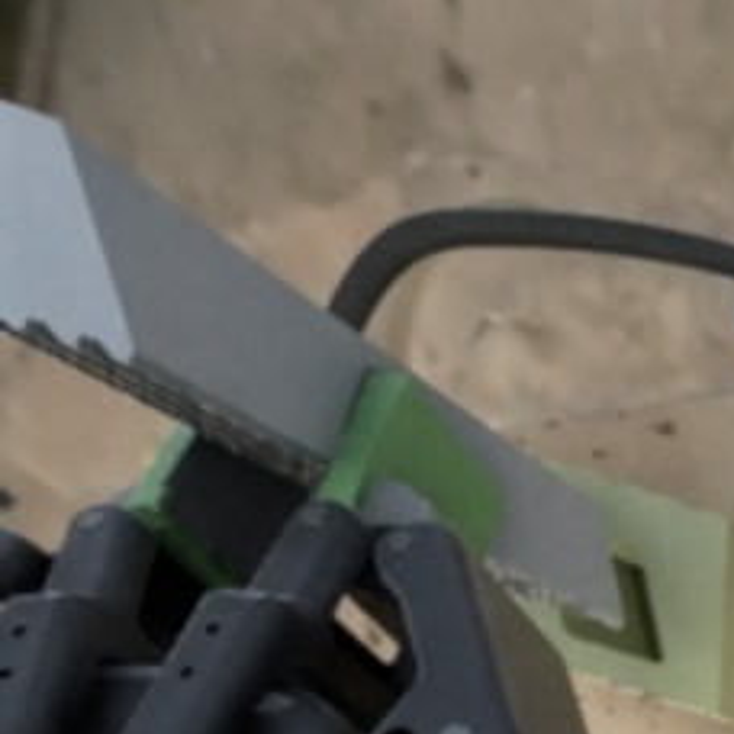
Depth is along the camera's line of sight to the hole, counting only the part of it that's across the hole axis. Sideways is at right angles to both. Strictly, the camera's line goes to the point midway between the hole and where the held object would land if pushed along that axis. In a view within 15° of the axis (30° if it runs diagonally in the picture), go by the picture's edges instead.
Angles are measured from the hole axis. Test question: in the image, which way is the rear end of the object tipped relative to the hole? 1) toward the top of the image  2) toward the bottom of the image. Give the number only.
1
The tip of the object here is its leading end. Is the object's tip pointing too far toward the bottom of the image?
Yes
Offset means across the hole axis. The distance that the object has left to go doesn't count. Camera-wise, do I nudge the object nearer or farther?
farther
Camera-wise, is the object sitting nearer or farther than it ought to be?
nearer
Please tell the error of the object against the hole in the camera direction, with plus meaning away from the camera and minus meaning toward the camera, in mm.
-2.2 mm
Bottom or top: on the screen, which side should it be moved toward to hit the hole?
bottom
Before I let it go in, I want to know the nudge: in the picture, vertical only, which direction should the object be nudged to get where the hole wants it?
Down
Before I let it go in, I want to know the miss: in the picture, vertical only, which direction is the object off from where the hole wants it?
Up
